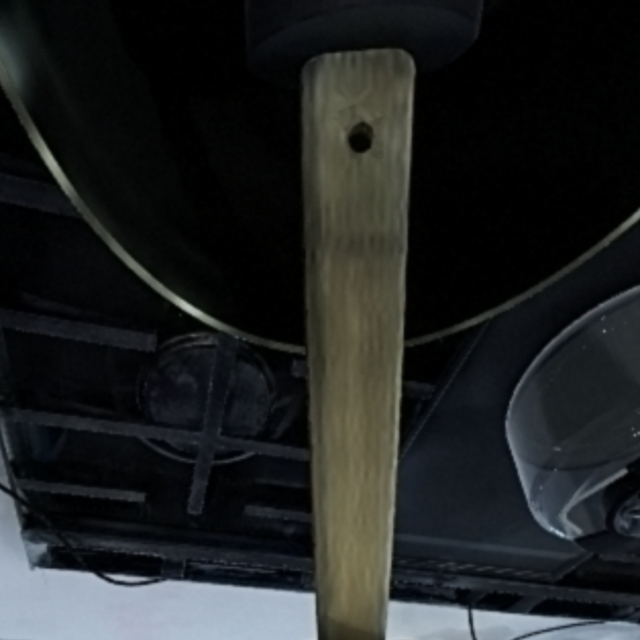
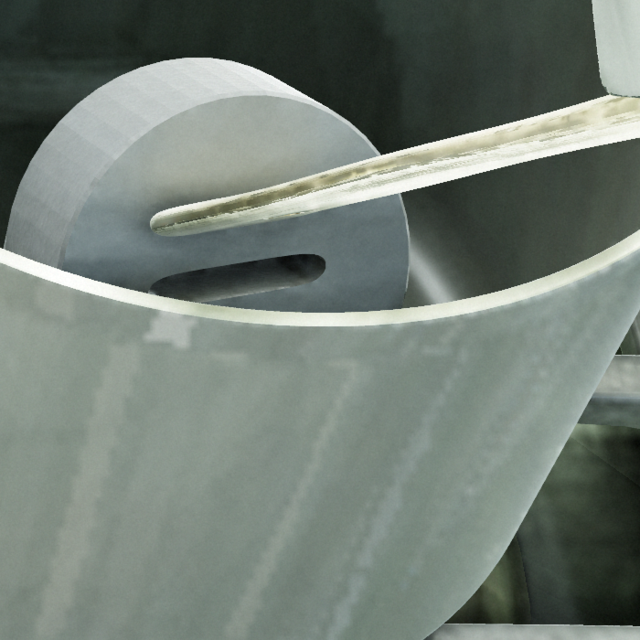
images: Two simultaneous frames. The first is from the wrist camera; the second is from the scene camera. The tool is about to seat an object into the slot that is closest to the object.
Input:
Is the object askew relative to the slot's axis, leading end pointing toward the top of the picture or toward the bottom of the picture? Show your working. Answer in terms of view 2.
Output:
Leading end at (231, 213)
50 mm back along its center line: (368, 171)
If it were straight, that would be at (375, 310)
The difference has a component of 131.5 px toward the top of the picture
At about 6.98 px/mm, that's 131.5 / 6.98 = 18.8 mm
Its rear end leans asin(18.8 / 50) = 22° that way, so its leading end points toward the bottom of the picture
So: Down

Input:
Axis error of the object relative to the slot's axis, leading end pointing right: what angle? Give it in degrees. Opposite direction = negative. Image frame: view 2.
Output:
0

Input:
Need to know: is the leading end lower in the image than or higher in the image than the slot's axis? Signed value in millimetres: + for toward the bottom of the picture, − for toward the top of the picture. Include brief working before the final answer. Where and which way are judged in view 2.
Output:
Leading end at (231, 213), slot at (237, 280)
Gap along the axis ≈ 3.4 mm
Pushed straight in, it lands at (222, 207)
Its miss has a component of 74.1 px toward the top of the picture
Scale that way ≈ 6.28 px/mm
Offset = 74.1 / 6.28 = 11.8 mm
So: -11.8

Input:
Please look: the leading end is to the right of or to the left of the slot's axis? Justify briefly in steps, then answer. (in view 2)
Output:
Leading end at (231, 213), slot at (237, 280)
Gap along the axis ≈ 3.4 mm
Pushed straight in, it lands at (222, 207)
Its miss has a component of 16.0 px left
Scale that way ≈ 6.09 px/mm
Offset = 16.0 / 6.09 = 2.6 mm
So: Left

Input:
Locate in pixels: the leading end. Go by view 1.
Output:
(356, 58)

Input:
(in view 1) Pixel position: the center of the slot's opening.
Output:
(357, 55)

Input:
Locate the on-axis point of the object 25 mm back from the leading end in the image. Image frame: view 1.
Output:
(357, 174)

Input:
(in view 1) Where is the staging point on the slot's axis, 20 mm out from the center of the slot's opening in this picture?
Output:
(351, 158)

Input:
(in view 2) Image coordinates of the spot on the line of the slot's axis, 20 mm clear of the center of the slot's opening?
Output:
(291, 318)

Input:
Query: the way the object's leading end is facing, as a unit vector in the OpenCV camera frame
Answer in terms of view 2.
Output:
[-0.35, 0.12, 0.93]

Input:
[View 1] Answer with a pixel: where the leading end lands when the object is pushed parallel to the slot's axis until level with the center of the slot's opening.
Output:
(357, 38)

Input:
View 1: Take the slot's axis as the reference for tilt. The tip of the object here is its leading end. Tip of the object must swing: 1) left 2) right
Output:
2
